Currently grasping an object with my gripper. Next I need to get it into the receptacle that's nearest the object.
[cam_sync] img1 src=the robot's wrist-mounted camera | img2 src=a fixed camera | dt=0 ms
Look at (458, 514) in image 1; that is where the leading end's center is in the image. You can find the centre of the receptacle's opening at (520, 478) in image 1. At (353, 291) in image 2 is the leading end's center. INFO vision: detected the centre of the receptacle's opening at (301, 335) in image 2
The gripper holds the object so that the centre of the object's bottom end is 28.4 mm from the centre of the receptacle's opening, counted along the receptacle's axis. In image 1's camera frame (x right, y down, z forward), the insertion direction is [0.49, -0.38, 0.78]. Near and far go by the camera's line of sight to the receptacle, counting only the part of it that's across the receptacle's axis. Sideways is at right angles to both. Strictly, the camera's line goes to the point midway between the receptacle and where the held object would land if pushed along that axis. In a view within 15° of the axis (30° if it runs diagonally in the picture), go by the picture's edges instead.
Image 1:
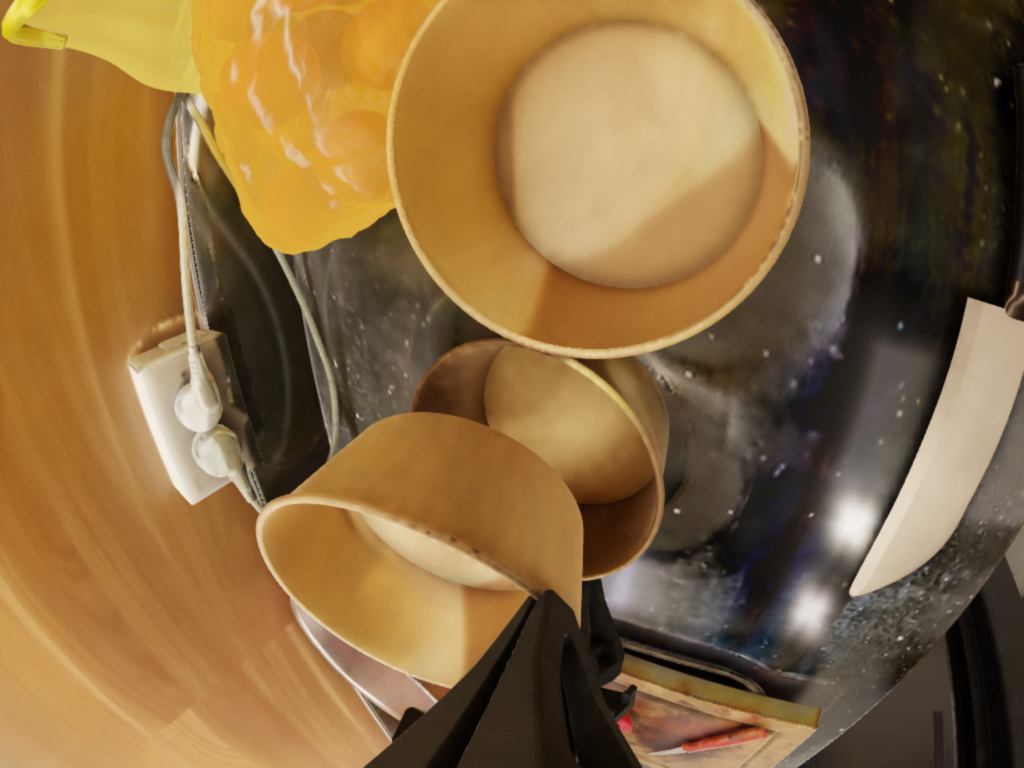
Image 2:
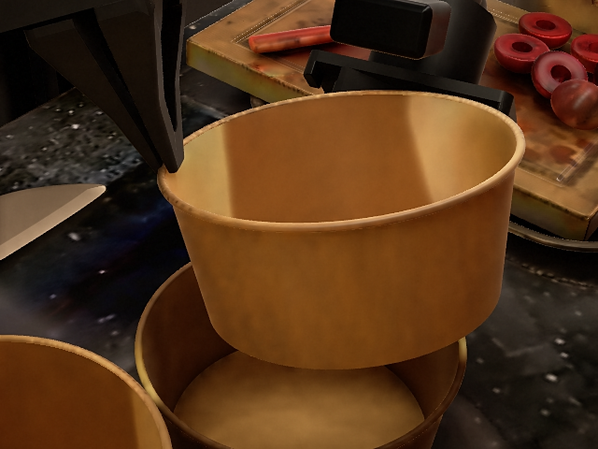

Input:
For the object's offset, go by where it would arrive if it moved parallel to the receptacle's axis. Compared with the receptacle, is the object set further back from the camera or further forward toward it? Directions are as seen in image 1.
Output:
Further back
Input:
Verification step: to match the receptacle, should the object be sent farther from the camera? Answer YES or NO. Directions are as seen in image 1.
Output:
NO
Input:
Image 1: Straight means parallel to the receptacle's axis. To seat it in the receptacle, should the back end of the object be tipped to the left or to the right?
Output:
left
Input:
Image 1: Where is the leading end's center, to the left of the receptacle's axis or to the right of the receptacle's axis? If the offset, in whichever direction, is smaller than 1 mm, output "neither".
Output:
left
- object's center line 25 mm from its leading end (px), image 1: (439, 554)
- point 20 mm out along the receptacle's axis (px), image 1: (500, 501)
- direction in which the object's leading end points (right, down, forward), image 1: [0.26, -0.51, 0.82]
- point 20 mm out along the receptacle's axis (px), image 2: (302, 300)
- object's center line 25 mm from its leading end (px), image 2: (347, 236)
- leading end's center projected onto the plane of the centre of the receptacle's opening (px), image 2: (350, 341)
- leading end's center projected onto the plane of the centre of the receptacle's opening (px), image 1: (489, 482)
